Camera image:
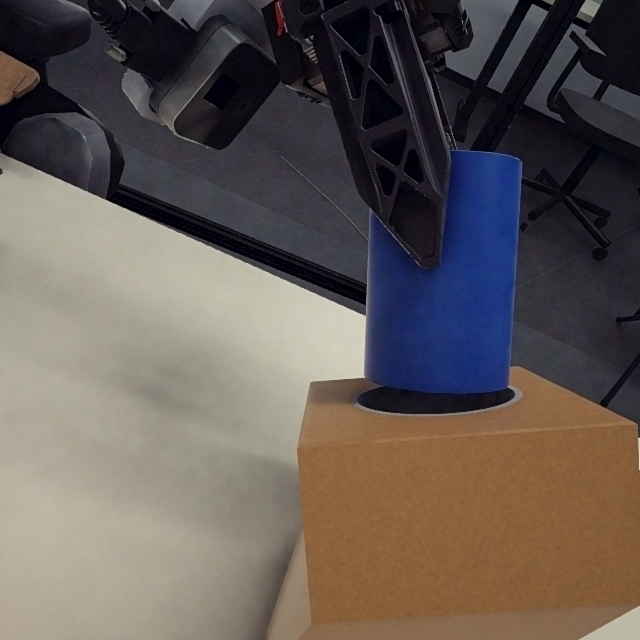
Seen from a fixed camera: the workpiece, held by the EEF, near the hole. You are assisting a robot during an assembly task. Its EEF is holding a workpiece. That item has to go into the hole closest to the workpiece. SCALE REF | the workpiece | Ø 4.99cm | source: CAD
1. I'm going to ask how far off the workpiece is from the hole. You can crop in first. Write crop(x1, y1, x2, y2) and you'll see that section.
crop(240, 210, 570, 540)
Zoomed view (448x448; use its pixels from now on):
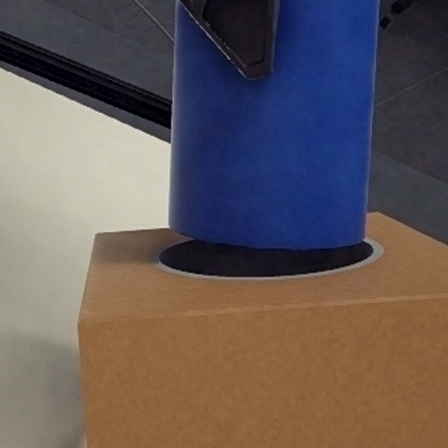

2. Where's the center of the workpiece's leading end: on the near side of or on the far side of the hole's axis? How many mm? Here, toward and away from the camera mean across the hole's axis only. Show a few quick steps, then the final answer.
Leading end at [264, 229], hole at [263, 251]
Gap along the axis ≈ 5.1 mm
Pushed straight in, it lands at [265, 248]
Its miss has a component of 2.6 px to the far side
Scale that way ≈ 0.83 px/mm
Offset = 2.6 / 0.83 = 3.1 mm
=> far side, 3.1 mm

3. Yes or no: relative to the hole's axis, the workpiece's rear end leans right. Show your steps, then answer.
Leading end at [264, 229]
30 mm back along its center line: [269, 113]
If it were straight, that would be at [256, 113]
The difference has a component of 13.0 px right
At about 3.97 px/mm, that's 13.0 / 3.97 = 3.3 mm
Its rear end leans asin(3.3 / 30) = 6° that way, so its leading end points left
=> yes

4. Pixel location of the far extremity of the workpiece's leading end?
[262, 213]

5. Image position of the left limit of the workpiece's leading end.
[168, 223]

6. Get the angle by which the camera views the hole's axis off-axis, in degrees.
78°
